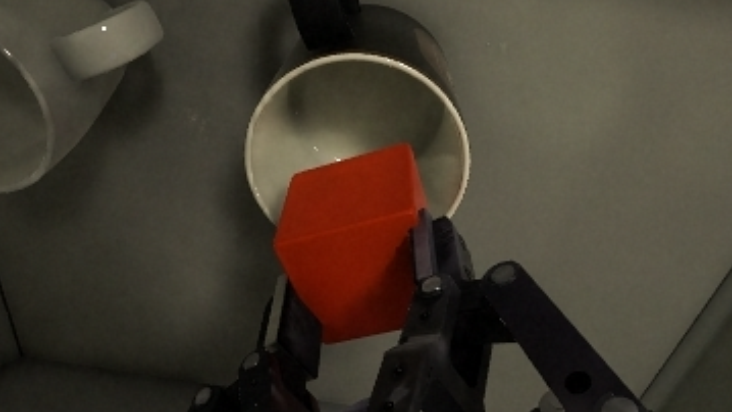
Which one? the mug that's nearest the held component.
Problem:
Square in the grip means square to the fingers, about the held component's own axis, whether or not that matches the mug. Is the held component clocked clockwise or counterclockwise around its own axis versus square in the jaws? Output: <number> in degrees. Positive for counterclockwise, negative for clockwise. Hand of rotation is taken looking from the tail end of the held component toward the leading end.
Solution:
-14

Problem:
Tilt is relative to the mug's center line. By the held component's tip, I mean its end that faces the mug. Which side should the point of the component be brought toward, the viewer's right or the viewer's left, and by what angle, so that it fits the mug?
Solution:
The viewer's right, 2°

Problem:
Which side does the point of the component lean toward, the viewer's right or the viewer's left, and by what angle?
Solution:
The viewer's left, 2°

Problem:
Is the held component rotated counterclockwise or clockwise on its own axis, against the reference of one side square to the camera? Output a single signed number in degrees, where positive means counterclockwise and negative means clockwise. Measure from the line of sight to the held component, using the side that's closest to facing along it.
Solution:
19

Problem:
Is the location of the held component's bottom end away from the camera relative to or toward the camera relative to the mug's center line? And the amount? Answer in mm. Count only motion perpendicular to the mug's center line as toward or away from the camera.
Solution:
16.3 mm away

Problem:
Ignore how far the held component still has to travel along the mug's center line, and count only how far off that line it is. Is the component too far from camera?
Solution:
Yes

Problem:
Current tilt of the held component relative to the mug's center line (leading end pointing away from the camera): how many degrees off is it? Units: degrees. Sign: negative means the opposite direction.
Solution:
-1

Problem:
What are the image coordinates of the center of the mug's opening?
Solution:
[355, 170]

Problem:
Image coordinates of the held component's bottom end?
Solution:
[367, 209]

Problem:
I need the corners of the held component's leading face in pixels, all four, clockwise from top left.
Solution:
[291, 173], [409, 140], [438, 242], [332, 267]

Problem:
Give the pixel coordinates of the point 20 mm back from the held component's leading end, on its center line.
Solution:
[366, 236]

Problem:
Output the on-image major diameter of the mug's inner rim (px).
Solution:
214

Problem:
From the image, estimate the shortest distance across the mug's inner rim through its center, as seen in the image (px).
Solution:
195

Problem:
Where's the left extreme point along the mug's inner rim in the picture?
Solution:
[249, 157]

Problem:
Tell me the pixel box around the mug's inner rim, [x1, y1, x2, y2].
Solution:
[250, 61, 464, 256]

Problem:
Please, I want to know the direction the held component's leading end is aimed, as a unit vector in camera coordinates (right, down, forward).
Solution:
[0.04, -0.62, 0.79]

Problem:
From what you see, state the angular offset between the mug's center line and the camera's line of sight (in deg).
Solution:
27

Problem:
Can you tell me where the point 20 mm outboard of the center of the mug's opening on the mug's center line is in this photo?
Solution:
[352, 194]

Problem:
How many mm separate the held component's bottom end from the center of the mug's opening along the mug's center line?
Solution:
1.7 mm

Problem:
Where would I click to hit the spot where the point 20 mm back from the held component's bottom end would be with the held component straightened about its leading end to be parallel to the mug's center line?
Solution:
[365, 235]

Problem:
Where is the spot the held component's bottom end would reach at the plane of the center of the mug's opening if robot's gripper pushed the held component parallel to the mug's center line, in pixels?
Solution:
[367, 207]

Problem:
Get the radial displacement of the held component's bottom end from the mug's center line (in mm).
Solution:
17.7
